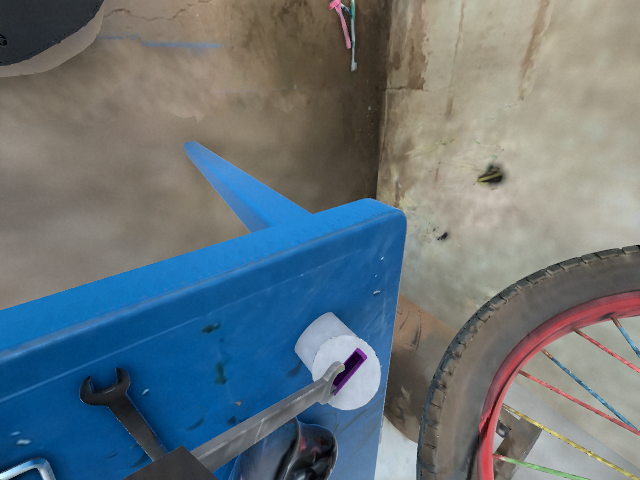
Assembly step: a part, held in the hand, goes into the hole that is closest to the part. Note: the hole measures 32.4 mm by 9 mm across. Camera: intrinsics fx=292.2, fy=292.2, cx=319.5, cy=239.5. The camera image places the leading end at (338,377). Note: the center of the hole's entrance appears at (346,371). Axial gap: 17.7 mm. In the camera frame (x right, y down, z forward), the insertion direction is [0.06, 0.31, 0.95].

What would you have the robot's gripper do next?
Swing the part's rear end 25° right and 7° up in the image, pivoting on its leading end. Turn it 18° clockwise, as seen from its rear end. Shift the part 5.9 mm right and 2.4 mm up in the image. Then guide it straight in.
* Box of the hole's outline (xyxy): [327, 350, 364, 392]
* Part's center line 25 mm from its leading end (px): (321,387)
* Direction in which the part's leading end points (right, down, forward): [0.47, 0.15, 0.87]
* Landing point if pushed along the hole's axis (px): (338,374)
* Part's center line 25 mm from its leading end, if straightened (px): (338,383)
